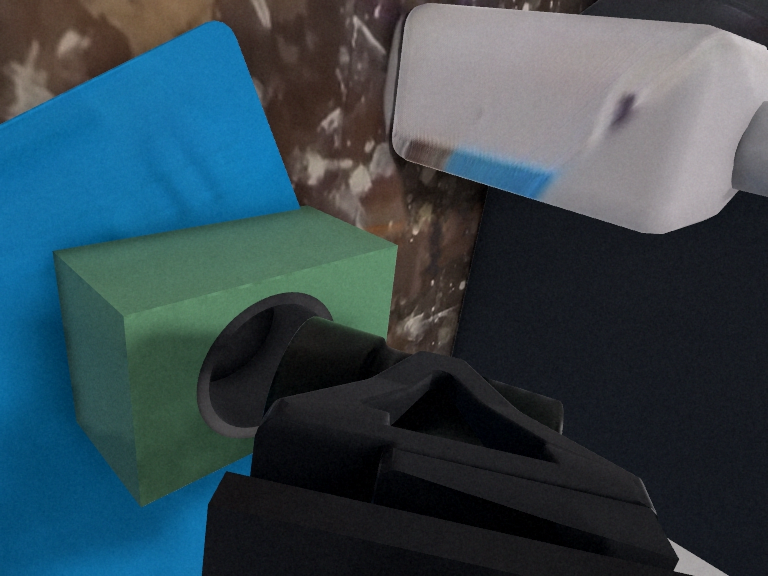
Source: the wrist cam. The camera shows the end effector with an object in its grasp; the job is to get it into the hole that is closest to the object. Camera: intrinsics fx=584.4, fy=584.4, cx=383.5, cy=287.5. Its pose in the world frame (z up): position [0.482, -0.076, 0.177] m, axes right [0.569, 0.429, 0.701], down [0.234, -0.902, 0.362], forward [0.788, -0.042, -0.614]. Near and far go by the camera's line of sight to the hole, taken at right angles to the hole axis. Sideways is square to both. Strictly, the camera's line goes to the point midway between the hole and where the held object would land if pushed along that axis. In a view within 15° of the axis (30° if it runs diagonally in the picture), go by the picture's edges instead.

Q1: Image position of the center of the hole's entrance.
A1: (272, 366)

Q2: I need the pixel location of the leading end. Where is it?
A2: (293, 380)

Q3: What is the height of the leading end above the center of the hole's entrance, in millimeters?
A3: 14.2 mm

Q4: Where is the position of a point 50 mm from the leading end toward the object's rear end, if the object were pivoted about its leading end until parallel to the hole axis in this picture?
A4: (408, 468)

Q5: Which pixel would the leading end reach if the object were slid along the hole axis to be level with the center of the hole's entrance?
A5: (267, 361)

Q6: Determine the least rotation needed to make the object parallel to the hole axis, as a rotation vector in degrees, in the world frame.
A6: [9, -28, 0]

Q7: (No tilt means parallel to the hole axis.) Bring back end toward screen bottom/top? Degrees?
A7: Toward screen bottom, 17°

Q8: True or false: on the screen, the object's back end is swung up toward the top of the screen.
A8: True

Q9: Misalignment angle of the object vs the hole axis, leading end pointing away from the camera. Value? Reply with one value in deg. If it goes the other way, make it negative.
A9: -24

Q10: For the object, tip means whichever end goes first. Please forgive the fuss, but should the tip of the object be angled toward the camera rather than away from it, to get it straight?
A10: No

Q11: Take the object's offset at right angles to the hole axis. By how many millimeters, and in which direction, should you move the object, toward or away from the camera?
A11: 3.7 mm away from the camera

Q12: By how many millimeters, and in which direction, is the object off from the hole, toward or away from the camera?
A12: 3.7 mm toward the camera

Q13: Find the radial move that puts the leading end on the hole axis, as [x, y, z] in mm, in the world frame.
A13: [3.4, -1.6, 0.0]

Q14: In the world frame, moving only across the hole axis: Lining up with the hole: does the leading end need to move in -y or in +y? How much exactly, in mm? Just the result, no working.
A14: -y, 1.6 mm
